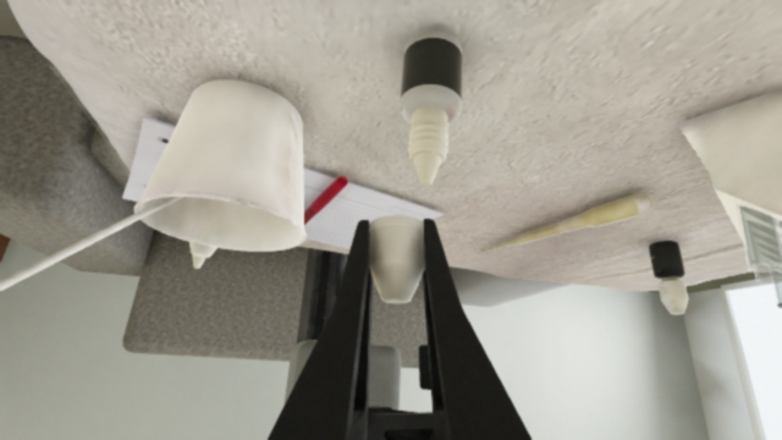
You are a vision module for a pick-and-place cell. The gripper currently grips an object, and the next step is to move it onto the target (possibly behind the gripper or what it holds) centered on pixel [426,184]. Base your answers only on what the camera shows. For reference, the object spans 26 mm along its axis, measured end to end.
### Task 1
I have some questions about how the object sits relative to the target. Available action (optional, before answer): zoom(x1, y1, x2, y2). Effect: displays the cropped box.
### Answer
zoom(320, 160, 490, 330)
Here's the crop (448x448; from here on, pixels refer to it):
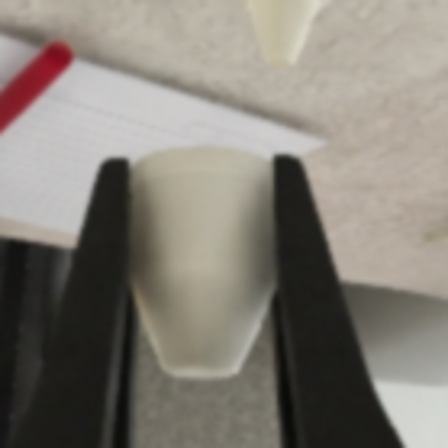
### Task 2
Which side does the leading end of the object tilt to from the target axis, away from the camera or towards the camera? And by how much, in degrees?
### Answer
Towards, 1 degree
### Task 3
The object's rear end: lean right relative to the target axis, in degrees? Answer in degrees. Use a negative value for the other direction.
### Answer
1
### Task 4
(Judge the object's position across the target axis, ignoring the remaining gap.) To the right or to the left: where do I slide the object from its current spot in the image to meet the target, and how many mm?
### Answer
To the right, 9.1 mm
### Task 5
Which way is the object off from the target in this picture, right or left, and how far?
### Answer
Left, 9.1 mm
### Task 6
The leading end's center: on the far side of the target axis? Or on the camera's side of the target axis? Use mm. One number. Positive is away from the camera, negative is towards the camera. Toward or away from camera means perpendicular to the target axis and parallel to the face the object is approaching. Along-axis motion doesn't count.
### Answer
8.0
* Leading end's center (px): [205, 172]
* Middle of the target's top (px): [280, 63]
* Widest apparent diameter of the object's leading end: 150 px
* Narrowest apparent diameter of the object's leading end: 50 px
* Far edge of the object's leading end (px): [206, 196]
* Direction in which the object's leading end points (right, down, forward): [0.03, -0.94, 0.35]
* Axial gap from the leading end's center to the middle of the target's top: 11.9 mm
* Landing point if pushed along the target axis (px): [208, 88]
